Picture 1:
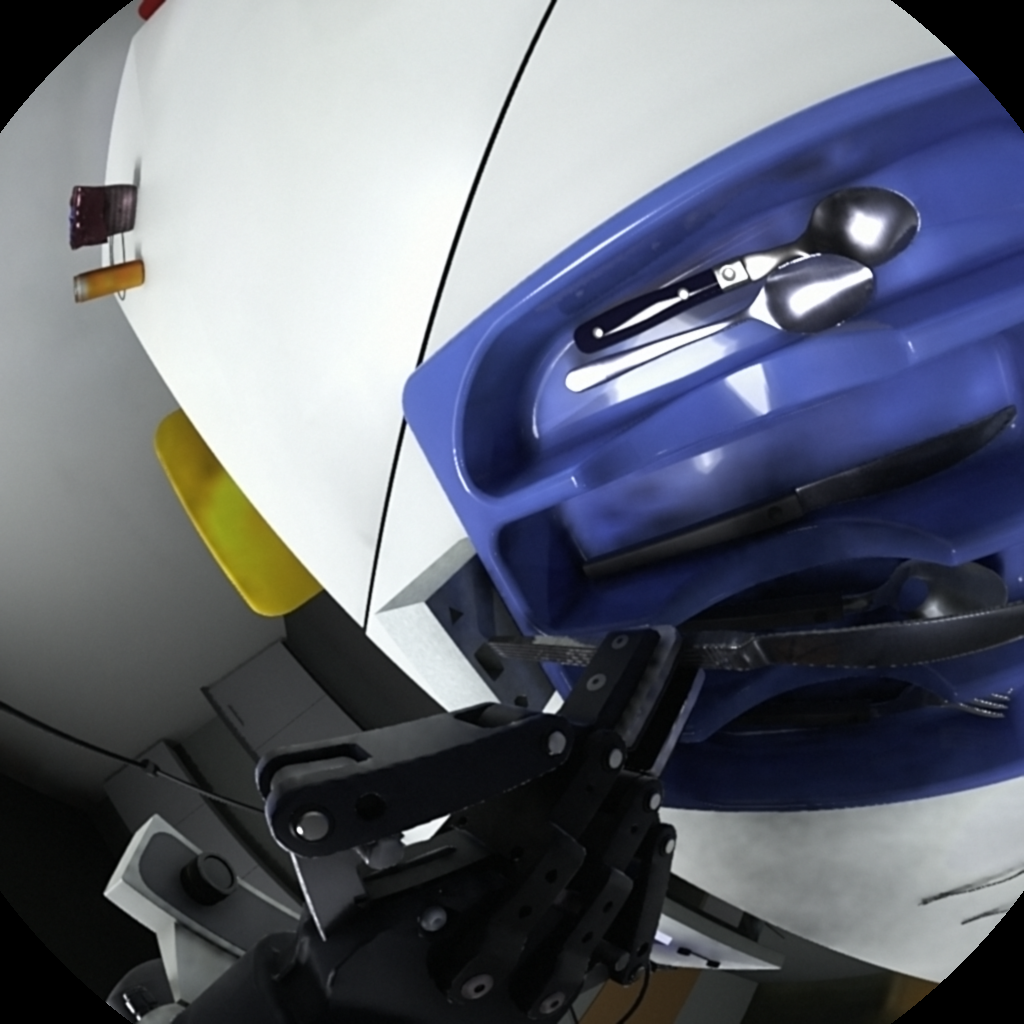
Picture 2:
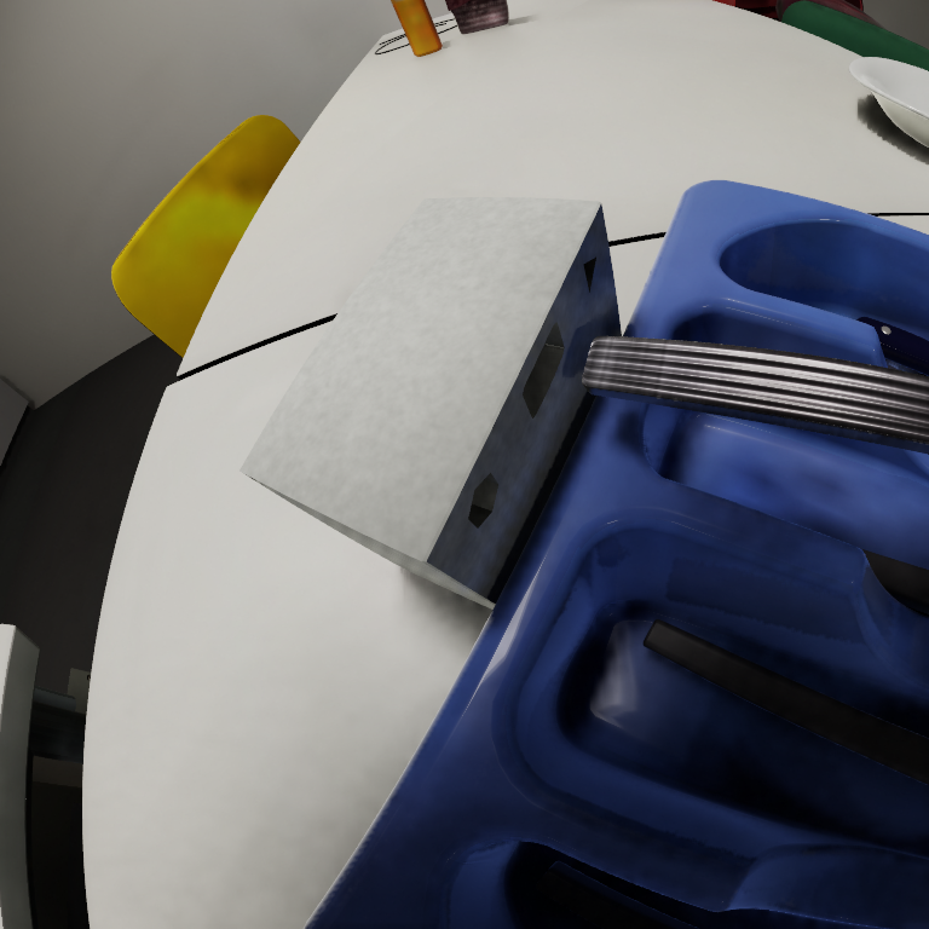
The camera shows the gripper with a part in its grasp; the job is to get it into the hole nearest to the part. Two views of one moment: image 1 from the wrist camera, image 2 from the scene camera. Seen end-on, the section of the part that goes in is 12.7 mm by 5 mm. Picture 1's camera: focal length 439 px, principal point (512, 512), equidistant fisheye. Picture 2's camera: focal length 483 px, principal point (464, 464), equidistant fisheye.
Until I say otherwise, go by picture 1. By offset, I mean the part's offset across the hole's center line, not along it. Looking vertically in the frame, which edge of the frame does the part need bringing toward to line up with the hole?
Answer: The bottom edge
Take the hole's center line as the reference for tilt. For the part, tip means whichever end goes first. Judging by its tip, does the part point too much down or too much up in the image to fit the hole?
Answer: up
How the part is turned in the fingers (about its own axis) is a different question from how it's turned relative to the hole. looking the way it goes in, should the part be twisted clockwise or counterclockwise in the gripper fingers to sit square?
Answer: clockwise
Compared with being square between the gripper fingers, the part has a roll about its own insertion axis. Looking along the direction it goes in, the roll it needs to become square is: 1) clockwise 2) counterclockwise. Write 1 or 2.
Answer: 1
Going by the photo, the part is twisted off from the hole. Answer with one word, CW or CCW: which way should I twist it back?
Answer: CW
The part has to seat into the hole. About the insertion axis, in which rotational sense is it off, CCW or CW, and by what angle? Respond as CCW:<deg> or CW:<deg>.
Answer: CCW:10
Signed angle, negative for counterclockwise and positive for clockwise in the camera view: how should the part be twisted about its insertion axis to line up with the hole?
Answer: 10°
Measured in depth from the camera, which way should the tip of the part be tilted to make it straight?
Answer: Toward the camera
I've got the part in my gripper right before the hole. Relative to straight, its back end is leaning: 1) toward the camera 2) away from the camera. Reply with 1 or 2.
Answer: 1
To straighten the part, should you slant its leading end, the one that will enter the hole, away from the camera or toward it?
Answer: toward
